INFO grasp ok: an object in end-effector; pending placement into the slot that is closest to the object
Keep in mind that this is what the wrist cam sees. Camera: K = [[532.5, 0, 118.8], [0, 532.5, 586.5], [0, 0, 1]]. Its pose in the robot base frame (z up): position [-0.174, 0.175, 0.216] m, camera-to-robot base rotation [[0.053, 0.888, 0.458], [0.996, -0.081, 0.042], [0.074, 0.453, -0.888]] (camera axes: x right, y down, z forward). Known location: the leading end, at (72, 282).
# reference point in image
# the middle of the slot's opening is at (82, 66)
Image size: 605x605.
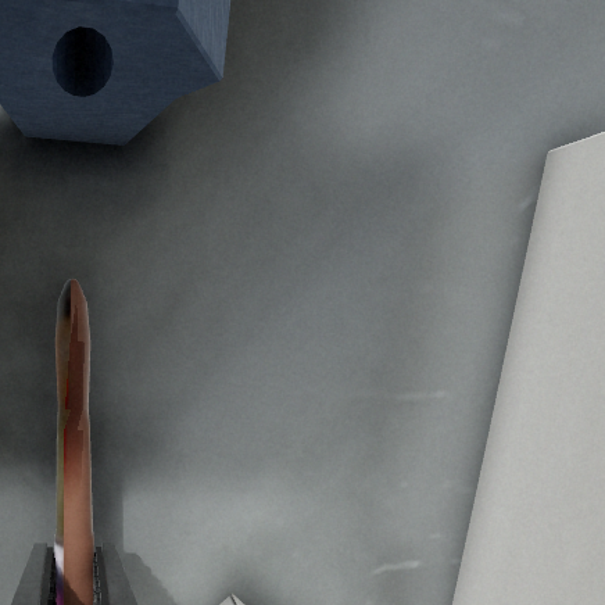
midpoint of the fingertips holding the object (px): (74, 575)
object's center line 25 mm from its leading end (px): (73, 381)
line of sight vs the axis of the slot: 72.7°
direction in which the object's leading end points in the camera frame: [0.02, -0.92, -0.40]
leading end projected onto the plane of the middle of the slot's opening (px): (73, 93)
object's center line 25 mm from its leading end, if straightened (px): (71, 381)
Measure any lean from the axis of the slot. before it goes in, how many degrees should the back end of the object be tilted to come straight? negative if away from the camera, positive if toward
-3.6°
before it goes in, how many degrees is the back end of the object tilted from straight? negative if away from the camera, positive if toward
+3.6°
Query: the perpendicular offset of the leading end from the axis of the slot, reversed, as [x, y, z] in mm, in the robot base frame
[0.2, 1.9, 16.1]
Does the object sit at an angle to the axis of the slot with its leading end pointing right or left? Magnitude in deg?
1.1° left
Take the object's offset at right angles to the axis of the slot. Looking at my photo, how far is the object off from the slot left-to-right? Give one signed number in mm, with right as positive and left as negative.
-1.9 mm
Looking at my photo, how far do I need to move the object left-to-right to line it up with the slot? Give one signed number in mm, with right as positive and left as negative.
+1.9 mm
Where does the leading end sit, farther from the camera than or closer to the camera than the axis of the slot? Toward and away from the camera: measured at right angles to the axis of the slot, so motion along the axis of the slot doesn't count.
farther
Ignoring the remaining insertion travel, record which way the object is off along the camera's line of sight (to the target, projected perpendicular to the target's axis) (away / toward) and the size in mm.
Away, 16.1 mm
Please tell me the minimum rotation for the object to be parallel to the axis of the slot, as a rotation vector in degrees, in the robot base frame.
[0, 4, -1]
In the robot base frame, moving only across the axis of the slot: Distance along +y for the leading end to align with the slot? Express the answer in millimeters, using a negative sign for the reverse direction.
1.9
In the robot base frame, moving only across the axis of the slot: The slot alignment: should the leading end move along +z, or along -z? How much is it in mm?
16.1 mm +z
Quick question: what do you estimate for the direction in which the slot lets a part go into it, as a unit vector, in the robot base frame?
[-0.99, 0.10, 0.00]
